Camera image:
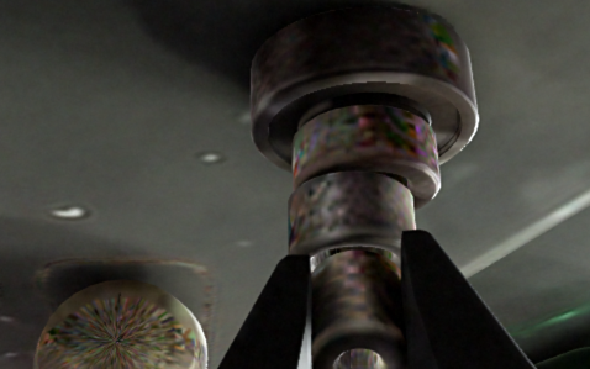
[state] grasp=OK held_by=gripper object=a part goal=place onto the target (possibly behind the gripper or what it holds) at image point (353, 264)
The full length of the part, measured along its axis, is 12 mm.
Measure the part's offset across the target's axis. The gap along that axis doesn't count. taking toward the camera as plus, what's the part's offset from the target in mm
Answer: +5 mm
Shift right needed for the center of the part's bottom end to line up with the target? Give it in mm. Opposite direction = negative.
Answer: 0
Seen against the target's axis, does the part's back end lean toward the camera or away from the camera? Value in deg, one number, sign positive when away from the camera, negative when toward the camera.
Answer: -25.0
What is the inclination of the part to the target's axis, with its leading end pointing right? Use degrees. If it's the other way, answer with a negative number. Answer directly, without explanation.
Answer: 0.2
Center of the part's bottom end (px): (356, 282)
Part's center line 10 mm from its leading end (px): (359, 350)
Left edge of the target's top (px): (288, 268)
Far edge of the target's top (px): (355, 288)
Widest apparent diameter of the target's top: 130 px
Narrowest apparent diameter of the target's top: 50 px
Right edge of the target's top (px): (419, 261)
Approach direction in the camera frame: [-0.03, -0.79, 0.61]
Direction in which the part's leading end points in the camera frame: [-0.01, -0.45, 0.89]
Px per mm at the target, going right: 8.2
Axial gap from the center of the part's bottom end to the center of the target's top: 4 mm
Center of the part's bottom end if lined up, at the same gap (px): (355, 297)
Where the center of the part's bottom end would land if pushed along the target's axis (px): (354, 249)
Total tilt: 25.0°
